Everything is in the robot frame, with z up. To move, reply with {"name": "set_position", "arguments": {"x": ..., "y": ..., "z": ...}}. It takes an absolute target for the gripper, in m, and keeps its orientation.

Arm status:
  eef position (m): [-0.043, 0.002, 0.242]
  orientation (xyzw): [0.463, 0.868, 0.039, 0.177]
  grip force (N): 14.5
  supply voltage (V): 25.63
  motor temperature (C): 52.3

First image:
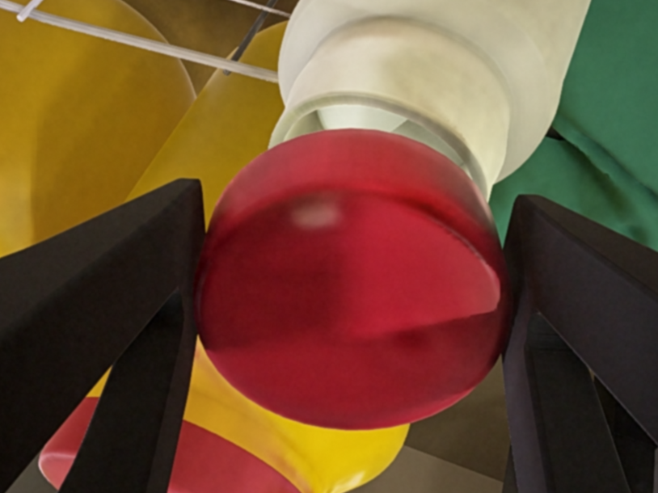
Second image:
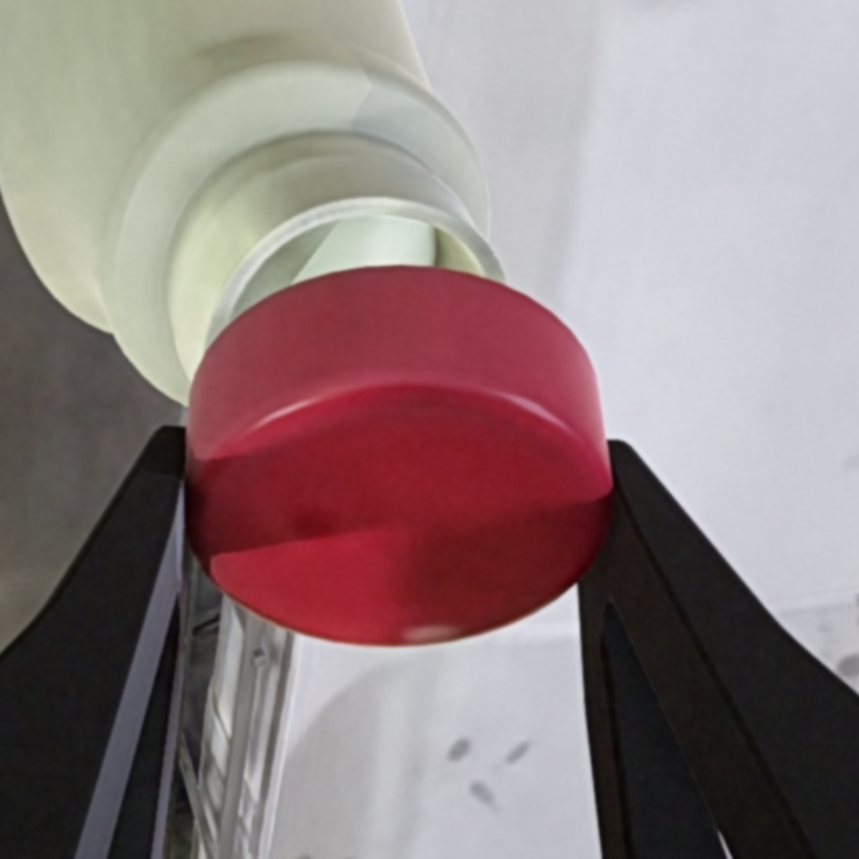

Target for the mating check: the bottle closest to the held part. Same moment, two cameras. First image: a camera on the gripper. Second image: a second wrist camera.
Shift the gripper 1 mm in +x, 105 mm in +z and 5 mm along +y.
{"name": "set_position", "arguments": {"x": -0.042, "y": 0.007, "z": 0.347}}
